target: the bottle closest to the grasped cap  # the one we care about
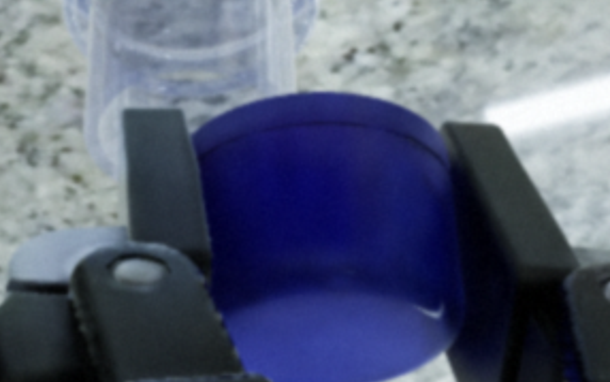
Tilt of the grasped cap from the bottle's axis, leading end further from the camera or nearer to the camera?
nearer
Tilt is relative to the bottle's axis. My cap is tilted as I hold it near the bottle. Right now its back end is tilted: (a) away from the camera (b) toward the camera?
a
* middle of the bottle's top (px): (191, 134)
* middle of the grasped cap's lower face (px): (308, 167)
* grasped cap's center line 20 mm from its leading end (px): (321, 327)
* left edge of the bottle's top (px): (82, 138)
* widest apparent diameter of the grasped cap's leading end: 275 px
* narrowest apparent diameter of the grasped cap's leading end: 143 px
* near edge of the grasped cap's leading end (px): (310, 90)
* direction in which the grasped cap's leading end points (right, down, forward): [0.00, -0.84, 0.55]
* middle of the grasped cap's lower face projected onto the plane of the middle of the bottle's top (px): (306, 135)
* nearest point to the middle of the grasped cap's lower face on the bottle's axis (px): (191, 166)
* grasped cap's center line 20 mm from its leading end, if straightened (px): (319, 314)
